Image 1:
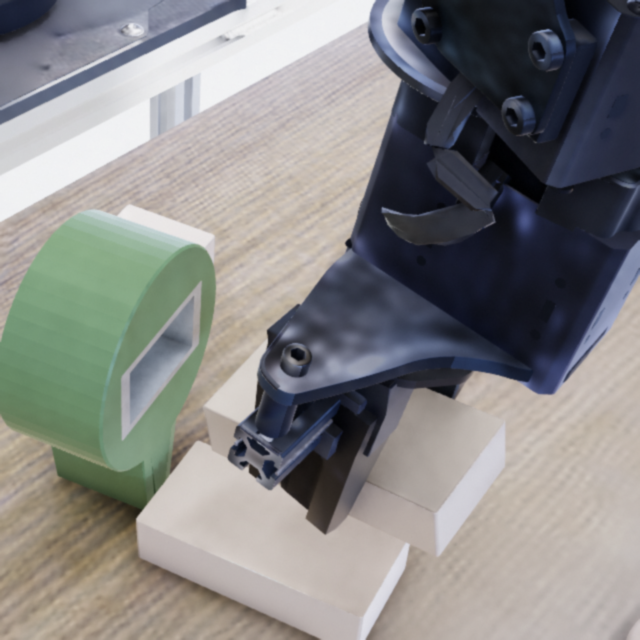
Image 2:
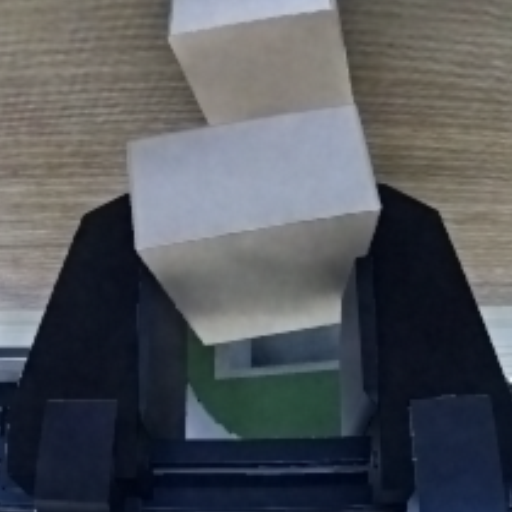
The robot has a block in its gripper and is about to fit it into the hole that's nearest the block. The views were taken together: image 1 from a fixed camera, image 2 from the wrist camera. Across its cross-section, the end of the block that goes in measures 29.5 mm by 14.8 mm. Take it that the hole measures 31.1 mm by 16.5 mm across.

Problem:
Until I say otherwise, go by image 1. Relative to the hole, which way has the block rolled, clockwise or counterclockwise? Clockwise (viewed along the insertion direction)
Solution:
Counterclockwise
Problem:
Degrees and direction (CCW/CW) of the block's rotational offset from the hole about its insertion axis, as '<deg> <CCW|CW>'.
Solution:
7 CCW
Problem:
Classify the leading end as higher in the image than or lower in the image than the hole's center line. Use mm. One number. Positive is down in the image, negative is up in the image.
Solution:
-0.3
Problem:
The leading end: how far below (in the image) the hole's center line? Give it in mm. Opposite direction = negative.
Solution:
-0.3
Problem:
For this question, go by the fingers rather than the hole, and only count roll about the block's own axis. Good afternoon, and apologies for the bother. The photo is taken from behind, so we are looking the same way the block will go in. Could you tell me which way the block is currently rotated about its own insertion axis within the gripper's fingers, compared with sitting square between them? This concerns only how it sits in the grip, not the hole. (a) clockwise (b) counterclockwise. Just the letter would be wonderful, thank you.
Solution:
b
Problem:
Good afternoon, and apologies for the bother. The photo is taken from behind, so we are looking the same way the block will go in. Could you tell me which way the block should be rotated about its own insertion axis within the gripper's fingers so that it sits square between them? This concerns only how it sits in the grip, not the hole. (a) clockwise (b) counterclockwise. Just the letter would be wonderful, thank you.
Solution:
a
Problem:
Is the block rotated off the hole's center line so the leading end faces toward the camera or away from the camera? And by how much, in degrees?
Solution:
Away, 12°
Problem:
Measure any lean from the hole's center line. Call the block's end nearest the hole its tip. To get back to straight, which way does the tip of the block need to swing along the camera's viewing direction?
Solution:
Toward the camera
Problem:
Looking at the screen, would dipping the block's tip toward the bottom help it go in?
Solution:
Yes
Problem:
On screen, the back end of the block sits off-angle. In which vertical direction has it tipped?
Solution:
Down
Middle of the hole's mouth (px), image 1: [162, 359]
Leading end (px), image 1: [244, 387]
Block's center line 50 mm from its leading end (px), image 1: [431, 469]
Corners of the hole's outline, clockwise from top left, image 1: [194, 295], [192, 346], [129, 425], [129, 373]
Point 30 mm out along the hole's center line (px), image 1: [278, 402]
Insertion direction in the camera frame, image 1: [-0.91, -0.32, 0.25]
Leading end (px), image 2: [270, 298]
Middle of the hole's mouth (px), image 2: [293, 330]
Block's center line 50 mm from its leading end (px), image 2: [252, 204]
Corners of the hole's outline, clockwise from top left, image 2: [229, 304], [357, 290], [362, 357], [230, 369]
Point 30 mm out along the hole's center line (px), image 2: [261, 281]
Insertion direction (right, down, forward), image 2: [0.24, 0.35, 0.91]
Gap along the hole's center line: 21.1 mm
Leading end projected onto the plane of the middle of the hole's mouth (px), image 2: [291, 330]
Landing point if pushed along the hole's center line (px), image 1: [163, 357]
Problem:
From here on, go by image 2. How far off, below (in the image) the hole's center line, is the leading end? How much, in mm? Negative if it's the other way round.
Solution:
0.0
